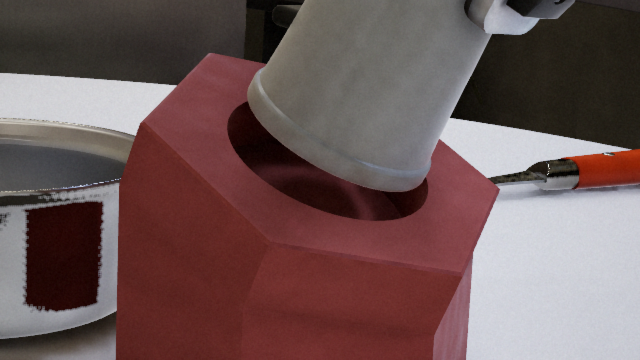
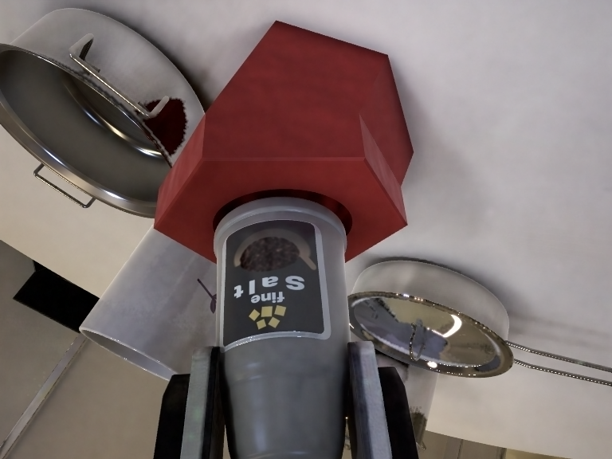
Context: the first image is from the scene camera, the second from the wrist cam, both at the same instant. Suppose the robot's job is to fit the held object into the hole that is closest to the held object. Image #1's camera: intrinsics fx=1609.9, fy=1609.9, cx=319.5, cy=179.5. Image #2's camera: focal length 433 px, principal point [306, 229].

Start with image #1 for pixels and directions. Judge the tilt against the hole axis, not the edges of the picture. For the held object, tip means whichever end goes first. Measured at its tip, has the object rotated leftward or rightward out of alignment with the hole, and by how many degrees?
Leftward, 5.6°

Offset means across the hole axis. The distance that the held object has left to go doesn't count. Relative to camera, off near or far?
Far

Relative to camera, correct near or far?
Near

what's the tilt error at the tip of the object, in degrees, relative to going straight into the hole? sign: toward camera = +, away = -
+7.3°
